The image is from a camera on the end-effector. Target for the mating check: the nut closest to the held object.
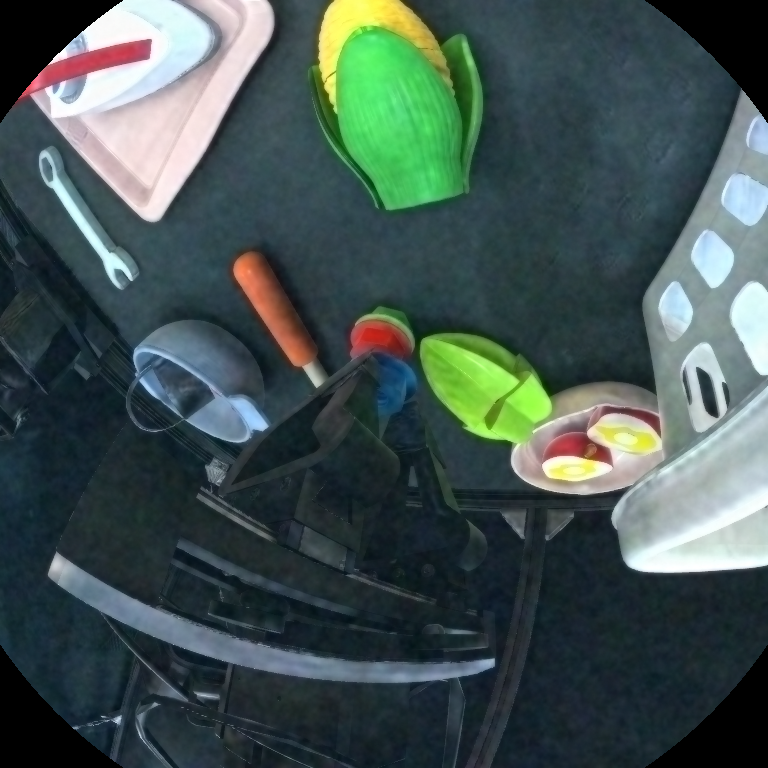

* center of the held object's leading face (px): (382, 377)
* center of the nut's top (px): (374, 360)
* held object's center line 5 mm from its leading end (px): (379, 385)
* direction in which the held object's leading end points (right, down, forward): [0.25, -0.73, 0.64]
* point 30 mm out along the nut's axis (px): (355, 406)
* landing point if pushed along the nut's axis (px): (389, 358)

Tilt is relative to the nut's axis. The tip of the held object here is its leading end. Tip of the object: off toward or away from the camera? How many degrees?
Away, 4°

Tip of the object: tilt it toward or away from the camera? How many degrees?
Toward, 4°

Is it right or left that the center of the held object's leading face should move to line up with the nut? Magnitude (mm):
7 mm left

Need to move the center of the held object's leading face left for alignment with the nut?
yes

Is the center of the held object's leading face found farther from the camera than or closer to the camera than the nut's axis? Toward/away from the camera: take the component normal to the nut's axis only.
closer

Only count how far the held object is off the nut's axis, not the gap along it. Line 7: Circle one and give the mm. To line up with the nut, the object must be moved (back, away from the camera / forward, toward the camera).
Back, away from the camera, 6 mm

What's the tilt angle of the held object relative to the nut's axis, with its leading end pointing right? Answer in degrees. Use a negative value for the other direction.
-1

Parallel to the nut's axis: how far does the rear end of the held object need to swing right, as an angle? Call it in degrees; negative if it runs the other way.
-1
